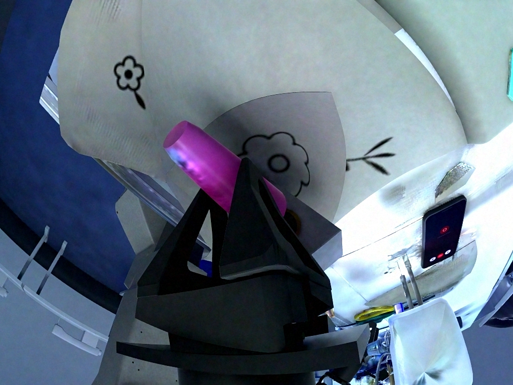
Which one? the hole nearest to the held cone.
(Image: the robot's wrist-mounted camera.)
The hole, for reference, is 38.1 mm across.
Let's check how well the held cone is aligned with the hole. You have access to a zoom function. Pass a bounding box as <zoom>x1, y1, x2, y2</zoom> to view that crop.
<zoom>80, 10, 350, 280</zoom>
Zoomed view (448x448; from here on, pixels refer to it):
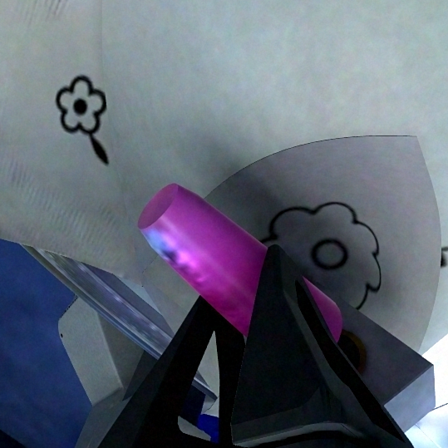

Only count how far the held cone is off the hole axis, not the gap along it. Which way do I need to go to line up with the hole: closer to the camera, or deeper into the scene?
Closer to the camera.

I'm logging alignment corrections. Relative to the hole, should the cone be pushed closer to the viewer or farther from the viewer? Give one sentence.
It should be pushed closer to the viewer.

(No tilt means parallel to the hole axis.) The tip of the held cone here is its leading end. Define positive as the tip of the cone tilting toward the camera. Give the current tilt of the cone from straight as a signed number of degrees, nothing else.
-12

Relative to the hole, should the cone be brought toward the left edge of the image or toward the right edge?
It should be brought toward the right edge.

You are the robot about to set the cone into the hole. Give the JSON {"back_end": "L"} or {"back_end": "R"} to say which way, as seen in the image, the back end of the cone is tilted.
{"back_end": "L"}

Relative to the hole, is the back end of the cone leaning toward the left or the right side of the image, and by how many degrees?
Toward the left side, 17 degrees
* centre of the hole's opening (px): (318, 362)
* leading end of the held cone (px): (303, 331)
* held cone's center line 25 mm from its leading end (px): (271, 303)
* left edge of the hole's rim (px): (279, 377)
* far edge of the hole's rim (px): (307, 336)
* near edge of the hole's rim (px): (331, 392)
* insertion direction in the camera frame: [0.31, 0.75, 0.59]
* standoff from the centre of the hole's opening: 18 mm
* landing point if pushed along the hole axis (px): (315, 358)
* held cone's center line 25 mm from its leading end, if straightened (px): (285, 286)
